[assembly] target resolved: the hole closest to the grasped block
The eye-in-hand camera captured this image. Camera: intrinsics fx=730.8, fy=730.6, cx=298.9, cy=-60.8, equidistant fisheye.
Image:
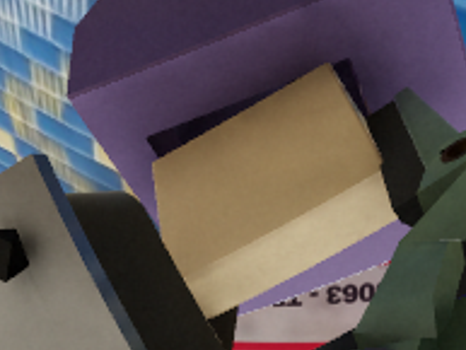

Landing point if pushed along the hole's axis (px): (284, 170)

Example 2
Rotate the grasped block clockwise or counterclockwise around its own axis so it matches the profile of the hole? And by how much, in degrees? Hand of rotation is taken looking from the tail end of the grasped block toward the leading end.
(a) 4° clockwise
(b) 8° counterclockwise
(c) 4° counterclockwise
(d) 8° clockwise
d

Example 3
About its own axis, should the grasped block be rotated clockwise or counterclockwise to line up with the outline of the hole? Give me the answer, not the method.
Clockwise
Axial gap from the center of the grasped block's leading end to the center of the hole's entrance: 2.8 mm
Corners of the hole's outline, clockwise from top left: (144, 137), (349, 57), (402, 194), (228, 260)

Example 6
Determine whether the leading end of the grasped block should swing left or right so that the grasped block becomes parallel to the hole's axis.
Right

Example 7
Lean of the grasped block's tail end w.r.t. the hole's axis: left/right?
Right
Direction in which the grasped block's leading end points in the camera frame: [-0.24, -0.36, 0.90]
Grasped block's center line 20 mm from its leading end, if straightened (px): (302, 236)
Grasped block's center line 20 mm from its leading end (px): (306, 232)
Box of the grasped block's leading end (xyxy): [150, 61, 406, 271]
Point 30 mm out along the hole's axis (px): (307, 260)

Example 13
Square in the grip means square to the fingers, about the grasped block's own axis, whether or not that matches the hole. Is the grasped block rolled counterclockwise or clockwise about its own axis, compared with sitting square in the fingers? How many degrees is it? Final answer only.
Clockwise, 4°

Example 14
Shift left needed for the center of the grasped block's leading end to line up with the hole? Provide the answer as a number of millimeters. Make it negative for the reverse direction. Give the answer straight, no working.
0.4
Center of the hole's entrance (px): (283, 170)

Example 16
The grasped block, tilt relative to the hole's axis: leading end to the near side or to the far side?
Far side
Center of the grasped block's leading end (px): (286, 177)
